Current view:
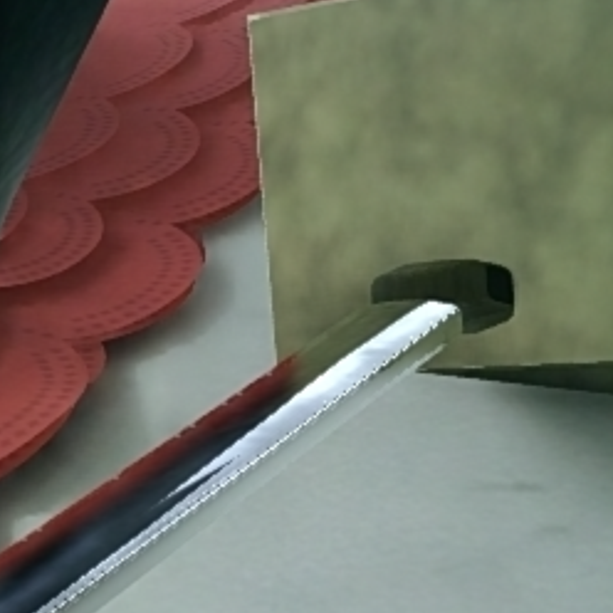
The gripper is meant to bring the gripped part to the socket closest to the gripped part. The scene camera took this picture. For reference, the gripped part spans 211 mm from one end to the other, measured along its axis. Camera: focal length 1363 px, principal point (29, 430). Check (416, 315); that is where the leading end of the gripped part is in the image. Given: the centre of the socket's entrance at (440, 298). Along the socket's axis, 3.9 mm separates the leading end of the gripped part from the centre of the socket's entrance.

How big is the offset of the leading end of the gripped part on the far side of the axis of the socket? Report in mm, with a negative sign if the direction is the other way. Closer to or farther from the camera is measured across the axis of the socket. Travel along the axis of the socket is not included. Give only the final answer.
1.4
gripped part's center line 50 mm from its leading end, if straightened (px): (163, 376)
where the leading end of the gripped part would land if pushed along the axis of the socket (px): (429, 312)
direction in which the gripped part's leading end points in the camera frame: [0.60, -0.34, 0.72]

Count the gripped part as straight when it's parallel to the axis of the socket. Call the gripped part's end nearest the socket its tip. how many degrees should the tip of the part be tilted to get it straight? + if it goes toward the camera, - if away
-7°

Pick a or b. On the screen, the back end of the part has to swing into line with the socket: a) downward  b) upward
b

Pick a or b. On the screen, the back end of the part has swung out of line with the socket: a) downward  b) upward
a
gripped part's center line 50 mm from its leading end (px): (131, 516)

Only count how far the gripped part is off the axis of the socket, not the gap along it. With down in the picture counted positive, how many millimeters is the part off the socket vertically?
1.1 mm
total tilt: 12 deg
